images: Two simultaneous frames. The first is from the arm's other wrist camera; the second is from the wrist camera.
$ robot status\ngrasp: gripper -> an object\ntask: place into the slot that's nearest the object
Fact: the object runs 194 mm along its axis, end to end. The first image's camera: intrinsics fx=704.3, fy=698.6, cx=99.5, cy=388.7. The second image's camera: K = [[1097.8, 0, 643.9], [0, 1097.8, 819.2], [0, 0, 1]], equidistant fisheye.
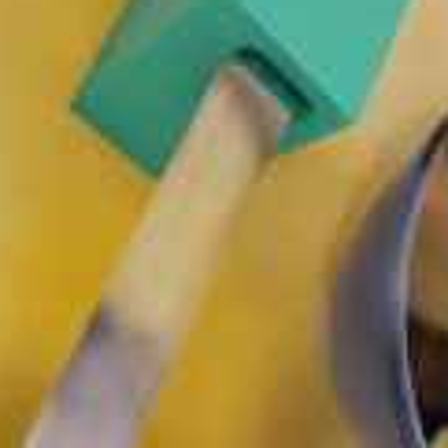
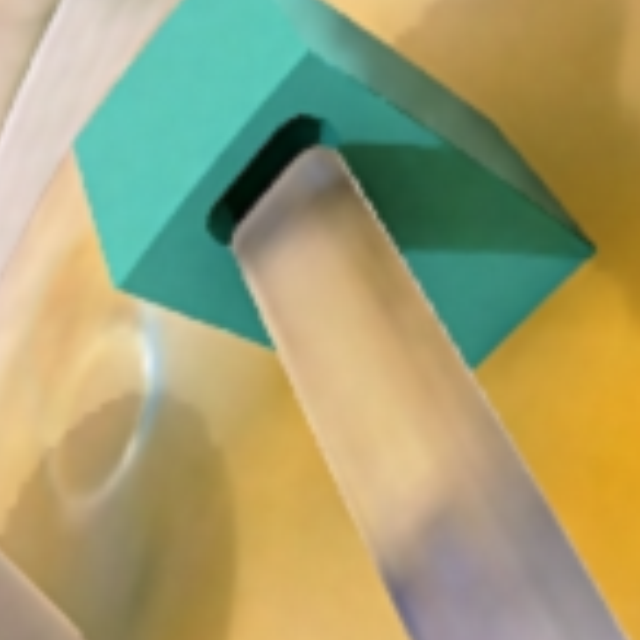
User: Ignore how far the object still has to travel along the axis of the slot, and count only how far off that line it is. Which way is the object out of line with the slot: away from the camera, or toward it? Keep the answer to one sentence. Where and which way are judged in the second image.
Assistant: It is out of line away from the camera.
